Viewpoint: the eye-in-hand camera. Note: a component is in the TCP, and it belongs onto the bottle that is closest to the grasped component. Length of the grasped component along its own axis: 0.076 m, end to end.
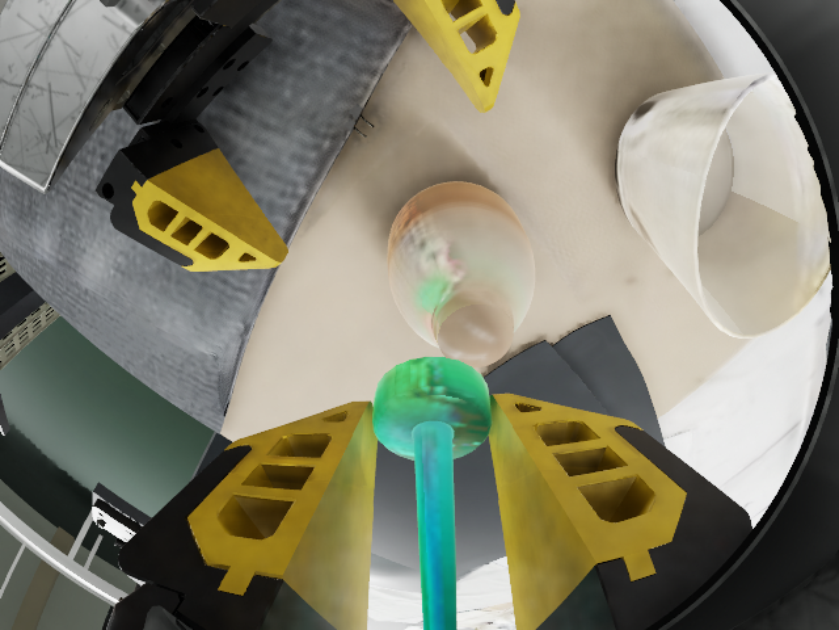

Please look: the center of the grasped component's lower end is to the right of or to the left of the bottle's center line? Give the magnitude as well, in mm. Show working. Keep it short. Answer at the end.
Leading end at x=431, y=397, bottle at x=476, y=338
Gap along the axis ≈ 19.4 mm
Pushed straight on, it lands at x=431, y=356
Its miss has a component of 46.7 px to the left
Scale that way ≈ 3.15 px/mm
Offset = 46.7 / 3.15 = 14.8 mm
So: 14.8 mm left
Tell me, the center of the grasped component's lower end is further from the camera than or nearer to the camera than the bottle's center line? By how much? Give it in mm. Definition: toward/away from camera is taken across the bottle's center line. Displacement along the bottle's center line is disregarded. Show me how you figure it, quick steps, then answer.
Leading end at x=431, y=397, bottle at x=476, y=338
Gap along the axis ≈ 19.4 mm
Pushed straight on, it lands at x=431, y=356
Its miss has a component of 12.8 px further from the camera
Scale that way ≈ 2.56 px/mm
Offset = 12.8 / 2.56 = 5.0 mm
So: 5.0 mm further
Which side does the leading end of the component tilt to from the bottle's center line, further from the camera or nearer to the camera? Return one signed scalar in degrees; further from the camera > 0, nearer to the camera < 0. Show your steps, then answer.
Leading end at x=431, y=397
50 mm back along its center line: x=435, y=574
If it were straight, that would be at x=434, y=569
The difference has a component of 5.8 px further from the camera
At about 1.68 px/mm, that's 5.8 / 1.68 = 3.5 mm
Its tail end leans asin(3.5 / 50) = 4° that way, so its leading end points nearer to the camera
So: -4
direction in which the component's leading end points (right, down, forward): [0.01, -0.57, 0.82]
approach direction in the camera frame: [0.01, -0.51, 0.86]
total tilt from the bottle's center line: 4°
